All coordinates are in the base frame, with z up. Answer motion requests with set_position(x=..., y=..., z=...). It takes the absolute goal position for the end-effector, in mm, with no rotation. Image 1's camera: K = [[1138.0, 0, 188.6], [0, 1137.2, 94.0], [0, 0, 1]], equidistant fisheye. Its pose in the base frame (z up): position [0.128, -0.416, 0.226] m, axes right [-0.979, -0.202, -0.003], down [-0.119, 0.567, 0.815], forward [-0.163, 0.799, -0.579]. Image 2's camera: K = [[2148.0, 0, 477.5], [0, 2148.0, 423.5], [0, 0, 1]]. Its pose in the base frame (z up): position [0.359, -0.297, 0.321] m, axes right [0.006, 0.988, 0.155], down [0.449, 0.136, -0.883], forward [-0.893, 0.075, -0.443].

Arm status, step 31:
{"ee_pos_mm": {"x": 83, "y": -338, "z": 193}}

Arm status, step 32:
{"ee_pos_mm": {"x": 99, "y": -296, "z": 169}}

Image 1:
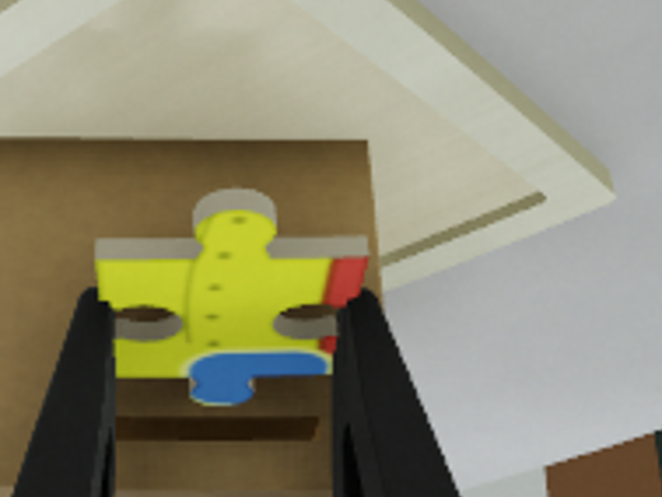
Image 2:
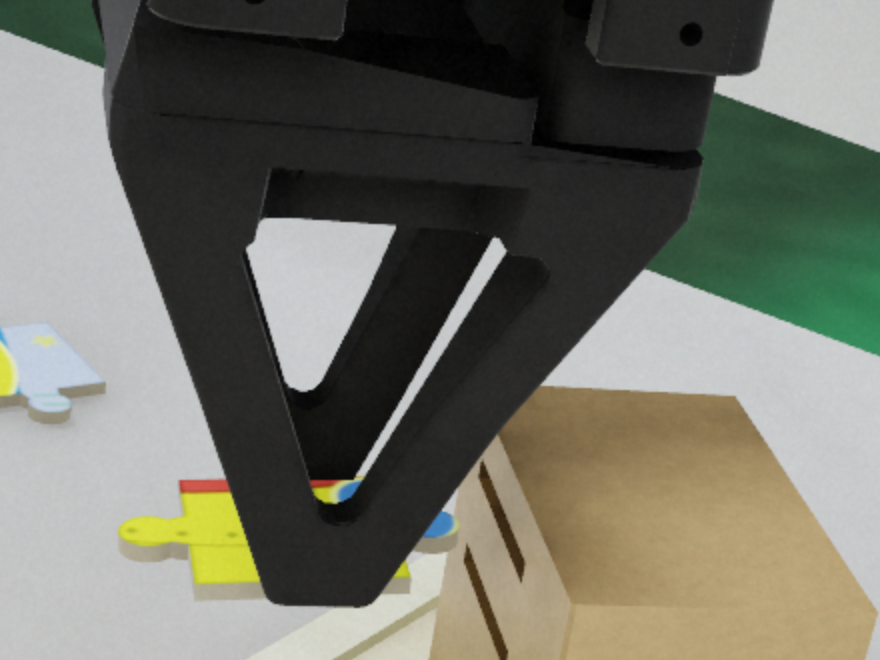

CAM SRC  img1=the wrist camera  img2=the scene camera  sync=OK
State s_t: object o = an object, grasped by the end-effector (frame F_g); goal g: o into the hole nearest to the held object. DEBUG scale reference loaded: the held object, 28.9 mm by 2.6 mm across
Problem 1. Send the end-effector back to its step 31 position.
set_position(x=83, y=-338, z=193)

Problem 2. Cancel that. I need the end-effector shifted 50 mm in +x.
set_position(x=149, y=-296, z=169)

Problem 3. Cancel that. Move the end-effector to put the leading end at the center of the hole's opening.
set_position(x=99, y=-290, z=172)
